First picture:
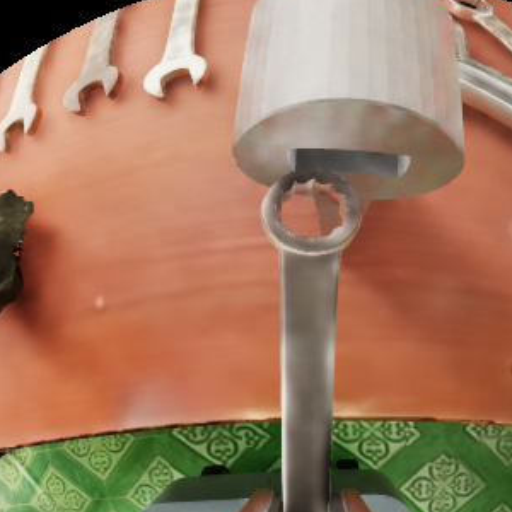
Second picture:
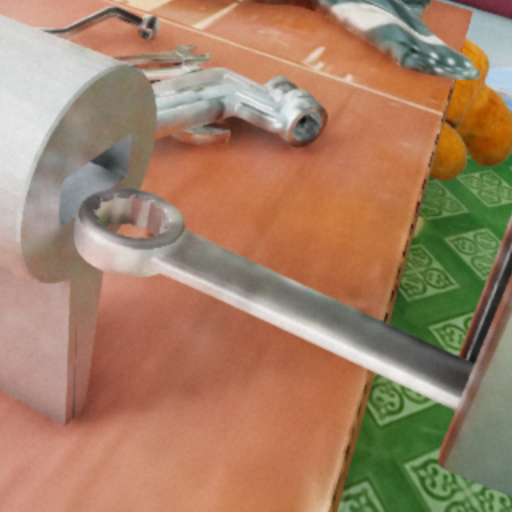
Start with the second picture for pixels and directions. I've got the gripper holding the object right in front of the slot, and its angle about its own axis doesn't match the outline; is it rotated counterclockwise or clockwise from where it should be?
It's rotated 5° clockwise from where it should be.

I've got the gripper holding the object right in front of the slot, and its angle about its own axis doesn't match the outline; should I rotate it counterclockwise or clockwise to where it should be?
Rotate it 5° counterclockwise.

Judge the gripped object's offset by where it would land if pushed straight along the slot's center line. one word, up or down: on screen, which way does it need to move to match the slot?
up

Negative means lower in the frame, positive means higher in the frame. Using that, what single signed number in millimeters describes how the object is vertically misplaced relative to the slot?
-6.4 mm

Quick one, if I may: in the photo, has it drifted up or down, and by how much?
Down, 6.4 mm

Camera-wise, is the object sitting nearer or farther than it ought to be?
nearer
